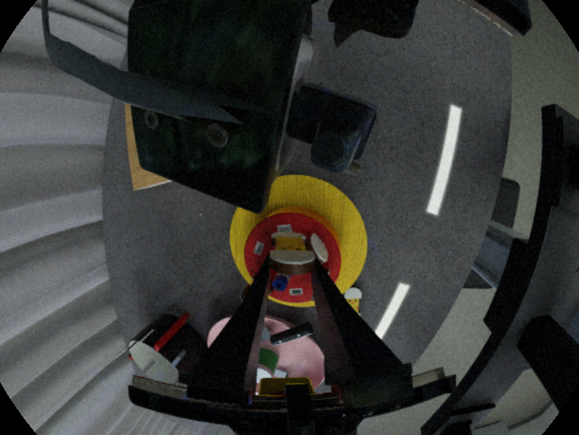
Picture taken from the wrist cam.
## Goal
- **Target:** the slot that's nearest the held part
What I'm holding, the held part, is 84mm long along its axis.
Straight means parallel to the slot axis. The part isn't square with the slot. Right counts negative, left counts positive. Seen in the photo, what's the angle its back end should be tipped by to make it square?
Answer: 15°
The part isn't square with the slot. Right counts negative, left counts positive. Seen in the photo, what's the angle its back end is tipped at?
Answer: -15°
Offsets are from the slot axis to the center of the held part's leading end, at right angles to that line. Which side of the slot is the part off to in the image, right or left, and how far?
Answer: Right, 7 mm
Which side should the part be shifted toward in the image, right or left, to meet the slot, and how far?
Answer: Left, 7 mm
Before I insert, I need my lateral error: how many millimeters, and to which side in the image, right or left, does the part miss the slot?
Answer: 7 mm, right
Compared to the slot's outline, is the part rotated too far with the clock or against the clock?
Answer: with
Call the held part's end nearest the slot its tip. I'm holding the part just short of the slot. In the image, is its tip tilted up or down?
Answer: Down
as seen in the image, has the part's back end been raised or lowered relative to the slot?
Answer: it's been raised.
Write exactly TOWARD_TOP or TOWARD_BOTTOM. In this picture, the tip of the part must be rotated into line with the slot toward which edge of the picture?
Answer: TOWARD_TOP
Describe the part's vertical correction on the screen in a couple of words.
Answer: Move it down
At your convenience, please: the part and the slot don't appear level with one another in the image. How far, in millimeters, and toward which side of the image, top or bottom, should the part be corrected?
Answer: Toward the bottom, 4 mm
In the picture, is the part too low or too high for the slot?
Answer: It's too high in the picture.
